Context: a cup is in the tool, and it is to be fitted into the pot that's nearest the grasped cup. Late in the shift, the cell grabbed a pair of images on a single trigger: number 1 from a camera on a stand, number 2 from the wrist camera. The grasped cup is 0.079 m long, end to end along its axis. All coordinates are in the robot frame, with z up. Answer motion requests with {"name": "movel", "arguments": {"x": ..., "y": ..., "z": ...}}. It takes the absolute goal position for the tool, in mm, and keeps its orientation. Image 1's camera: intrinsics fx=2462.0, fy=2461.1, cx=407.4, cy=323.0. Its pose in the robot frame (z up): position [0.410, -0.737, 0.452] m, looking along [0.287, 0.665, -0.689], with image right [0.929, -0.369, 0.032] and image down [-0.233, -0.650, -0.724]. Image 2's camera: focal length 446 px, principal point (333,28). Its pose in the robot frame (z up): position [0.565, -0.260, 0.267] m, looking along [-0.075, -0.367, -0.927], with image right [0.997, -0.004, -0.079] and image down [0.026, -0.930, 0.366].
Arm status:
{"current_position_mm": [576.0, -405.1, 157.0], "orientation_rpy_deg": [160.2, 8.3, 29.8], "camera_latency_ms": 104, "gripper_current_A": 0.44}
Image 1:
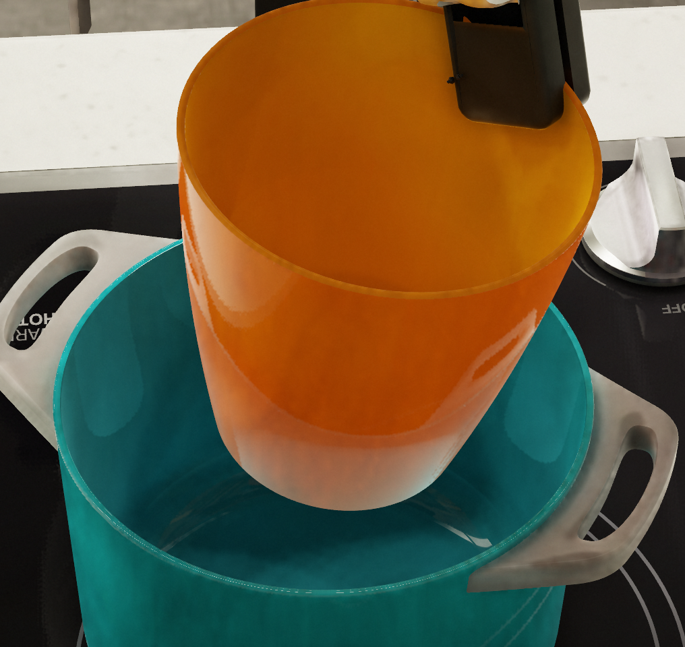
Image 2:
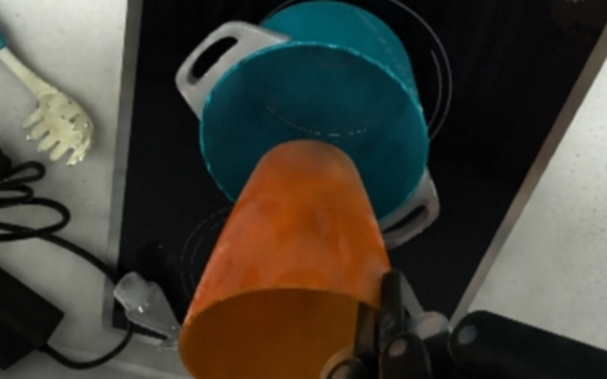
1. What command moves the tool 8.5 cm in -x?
{"name": "movel", "arguments": {"x": 491.0, "y": -405.1, "z": 157.0}}
